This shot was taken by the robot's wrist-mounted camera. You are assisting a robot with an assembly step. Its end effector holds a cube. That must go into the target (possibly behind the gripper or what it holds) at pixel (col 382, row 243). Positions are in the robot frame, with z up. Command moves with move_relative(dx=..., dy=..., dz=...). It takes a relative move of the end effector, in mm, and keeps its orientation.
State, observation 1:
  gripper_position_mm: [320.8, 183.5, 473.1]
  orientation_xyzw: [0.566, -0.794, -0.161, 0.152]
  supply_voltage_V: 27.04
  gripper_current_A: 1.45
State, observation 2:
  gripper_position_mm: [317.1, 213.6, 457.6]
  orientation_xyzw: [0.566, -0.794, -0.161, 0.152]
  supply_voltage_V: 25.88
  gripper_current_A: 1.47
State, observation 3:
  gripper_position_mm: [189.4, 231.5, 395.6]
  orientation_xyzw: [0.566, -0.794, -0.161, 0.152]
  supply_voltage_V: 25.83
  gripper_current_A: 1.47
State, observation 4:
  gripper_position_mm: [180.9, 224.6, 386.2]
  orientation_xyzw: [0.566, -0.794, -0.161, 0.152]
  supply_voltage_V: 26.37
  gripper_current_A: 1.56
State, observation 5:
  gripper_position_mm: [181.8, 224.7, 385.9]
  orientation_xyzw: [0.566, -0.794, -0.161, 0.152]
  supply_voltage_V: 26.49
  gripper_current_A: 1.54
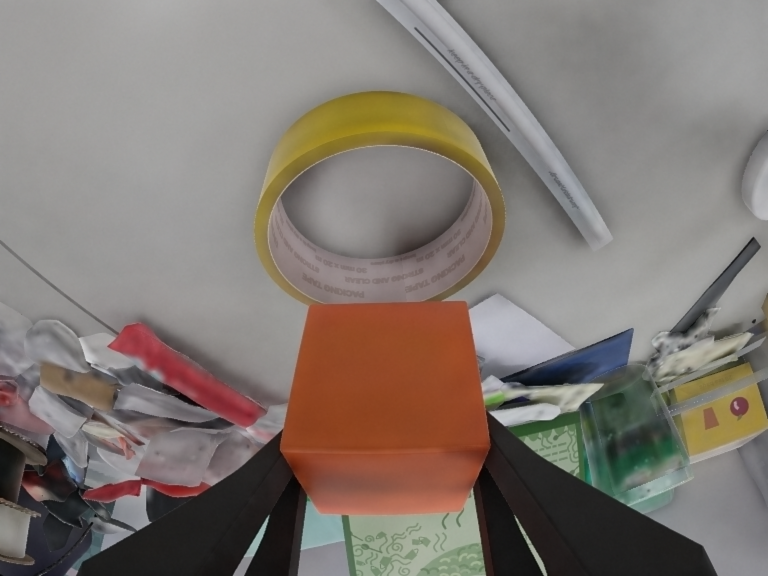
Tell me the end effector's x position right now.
181.8

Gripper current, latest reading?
1.54 A
